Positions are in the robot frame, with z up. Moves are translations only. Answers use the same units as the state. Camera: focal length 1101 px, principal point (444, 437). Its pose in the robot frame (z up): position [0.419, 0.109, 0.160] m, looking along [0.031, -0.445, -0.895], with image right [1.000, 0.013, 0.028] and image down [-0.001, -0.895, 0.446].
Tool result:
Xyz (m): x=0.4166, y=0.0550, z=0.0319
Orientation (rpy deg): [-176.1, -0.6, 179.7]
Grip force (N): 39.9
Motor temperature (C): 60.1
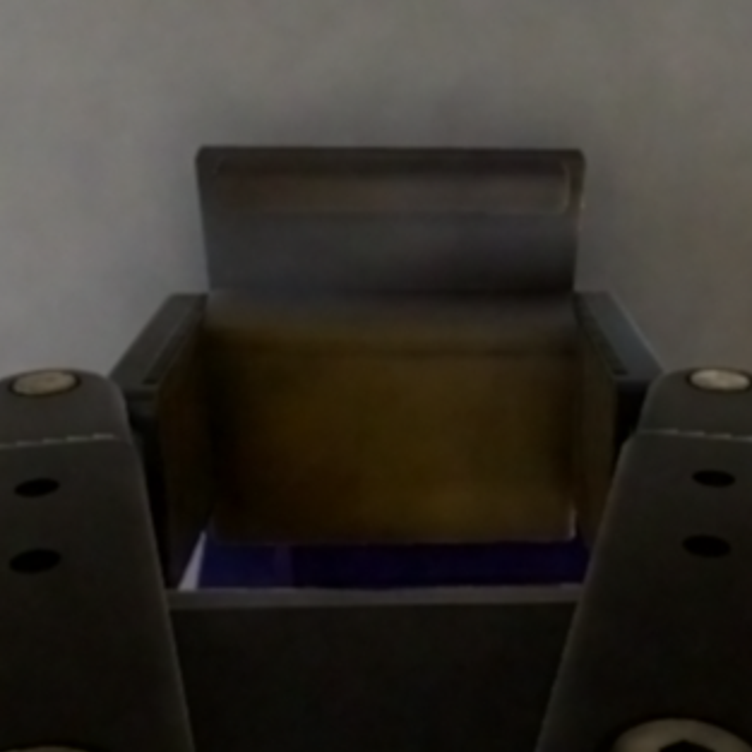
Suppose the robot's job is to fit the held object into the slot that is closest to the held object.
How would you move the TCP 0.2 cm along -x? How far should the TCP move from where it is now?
x=-0.0020, y=0.0000, z=0.0000
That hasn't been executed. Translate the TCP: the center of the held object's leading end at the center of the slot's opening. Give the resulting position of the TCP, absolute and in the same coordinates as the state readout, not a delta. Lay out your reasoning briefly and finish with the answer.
Now at x=0.4166, y=0.0550, z=0.0319
Move by x=0.0072, y=-0.0035, z=0.0009
x: 0.4166 + 0.0072 = 0.4238
y: 0.0550 - 0.0035 = 0.0515
z: 0.0319 + 0.0009 = 0.0328
Answer: x=0.4238, y=0.0515, z=0.0328
